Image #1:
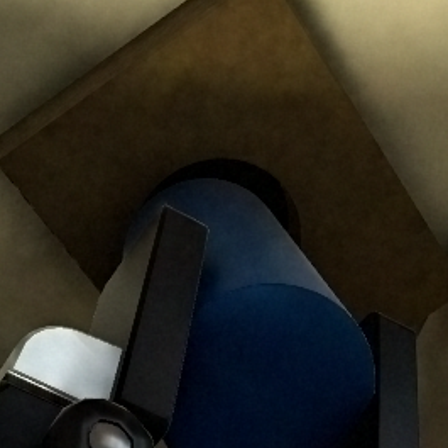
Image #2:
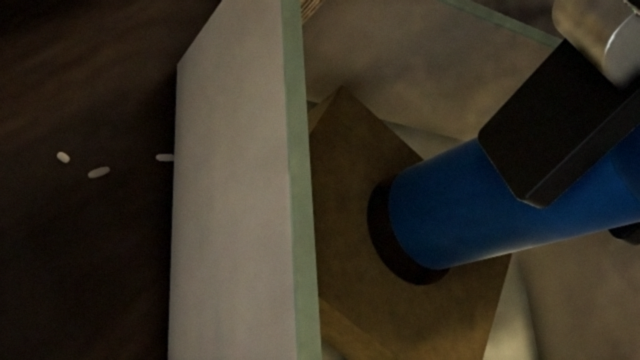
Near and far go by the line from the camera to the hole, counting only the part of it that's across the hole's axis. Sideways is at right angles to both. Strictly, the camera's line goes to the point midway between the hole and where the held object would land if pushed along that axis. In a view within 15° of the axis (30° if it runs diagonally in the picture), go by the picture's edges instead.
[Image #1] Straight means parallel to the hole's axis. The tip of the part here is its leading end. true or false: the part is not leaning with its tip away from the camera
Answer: false
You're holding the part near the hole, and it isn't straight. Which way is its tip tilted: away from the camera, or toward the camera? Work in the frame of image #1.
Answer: away
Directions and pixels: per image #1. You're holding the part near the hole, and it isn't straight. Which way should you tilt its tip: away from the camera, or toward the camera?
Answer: toward
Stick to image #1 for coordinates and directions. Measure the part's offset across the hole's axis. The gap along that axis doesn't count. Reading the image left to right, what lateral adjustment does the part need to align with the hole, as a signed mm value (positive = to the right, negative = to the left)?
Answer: +3.5 mm
